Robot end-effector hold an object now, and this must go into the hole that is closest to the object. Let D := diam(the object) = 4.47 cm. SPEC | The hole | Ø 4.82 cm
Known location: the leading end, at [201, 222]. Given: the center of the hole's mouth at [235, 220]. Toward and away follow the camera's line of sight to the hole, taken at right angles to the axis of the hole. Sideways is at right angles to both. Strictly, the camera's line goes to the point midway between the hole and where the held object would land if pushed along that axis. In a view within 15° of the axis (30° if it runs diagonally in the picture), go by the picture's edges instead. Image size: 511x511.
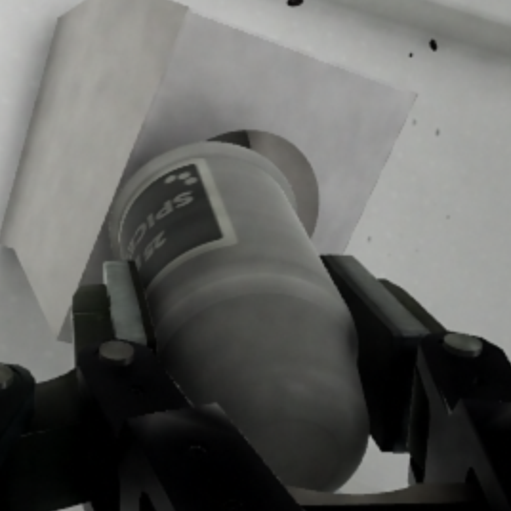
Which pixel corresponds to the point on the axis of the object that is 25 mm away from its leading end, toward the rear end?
[222, 283]
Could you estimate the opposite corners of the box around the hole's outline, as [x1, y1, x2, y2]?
[147, 129, 319, 304]
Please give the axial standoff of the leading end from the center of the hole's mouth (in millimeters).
7.6 mm
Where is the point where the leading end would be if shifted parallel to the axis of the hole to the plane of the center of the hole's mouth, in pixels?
[188, 210]
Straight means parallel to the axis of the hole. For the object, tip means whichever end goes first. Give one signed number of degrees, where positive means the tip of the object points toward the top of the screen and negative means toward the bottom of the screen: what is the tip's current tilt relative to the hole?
14
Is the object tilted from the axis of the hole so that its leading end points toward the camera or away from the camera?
Away
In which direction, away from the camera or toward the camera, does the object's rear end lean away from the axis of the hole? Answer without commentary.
Toward
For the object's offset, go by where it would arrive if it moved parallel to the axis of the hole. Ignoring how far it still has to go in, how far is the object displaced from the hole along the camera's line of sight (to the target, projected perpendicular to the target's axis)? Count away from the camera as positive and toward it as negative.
-12.3 mm
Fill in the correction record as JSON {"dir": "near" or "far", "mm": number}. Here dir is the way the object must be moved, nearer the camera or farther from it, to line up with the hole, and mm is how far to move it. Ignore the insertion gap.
{"dir": "far", "mm": 12.3}
